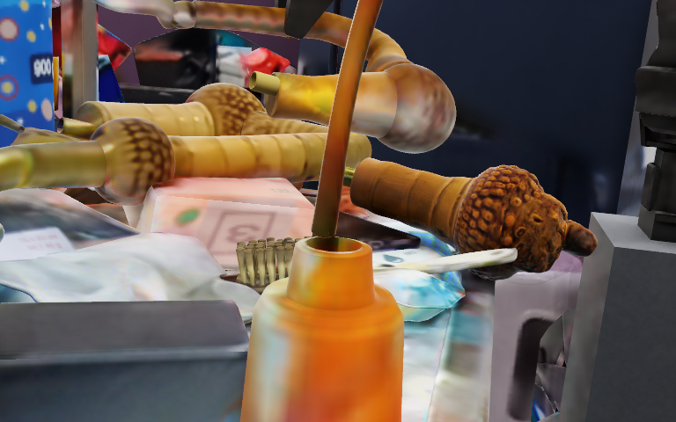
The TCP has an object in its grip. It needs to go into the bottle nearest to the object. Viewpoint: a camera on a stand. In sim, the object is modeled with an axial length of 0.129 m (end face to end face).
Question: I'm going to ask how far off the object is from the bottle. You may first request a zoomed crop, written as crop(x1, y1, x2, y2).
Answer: crop(230, 150, 380, 300)
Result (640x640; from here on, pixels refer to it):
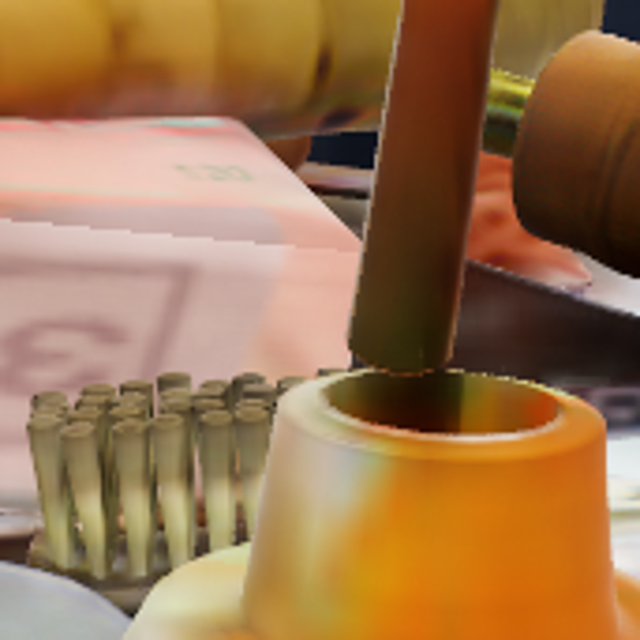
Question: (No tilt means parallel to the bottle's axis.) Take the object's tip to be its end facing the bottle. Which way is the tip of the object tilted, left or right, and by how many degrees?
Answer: Left, 8.3 degrees
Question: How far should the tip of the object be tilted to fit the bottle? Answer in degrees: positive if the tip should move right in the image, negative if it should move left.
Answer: +8.3°
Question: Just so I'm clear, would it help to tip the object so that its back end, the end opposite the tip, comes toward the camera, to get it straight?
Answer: No
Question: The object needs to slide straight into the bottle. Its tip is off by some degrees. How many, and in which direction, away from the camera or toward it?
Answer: 3.8 degrees, away from the camera.
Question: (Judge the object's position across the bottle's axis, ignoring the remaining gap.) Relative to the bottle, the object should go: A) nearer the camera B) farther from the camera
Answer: A
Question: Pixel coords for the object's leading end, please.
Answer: (394, 361)
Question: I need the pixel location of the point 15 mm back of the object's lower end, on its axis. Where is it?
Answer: (444, 139)
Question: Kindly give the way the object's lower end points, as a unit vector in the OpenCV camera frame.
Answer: [-0.21, 0.93, 0.29]
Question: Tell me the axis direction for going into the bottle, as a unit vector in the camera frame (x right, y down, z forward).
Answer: [-0.07, 0.97, 0.23]
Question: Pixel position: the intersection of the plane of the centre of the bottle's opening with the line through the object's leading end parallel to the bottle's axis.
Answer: (393, 380)
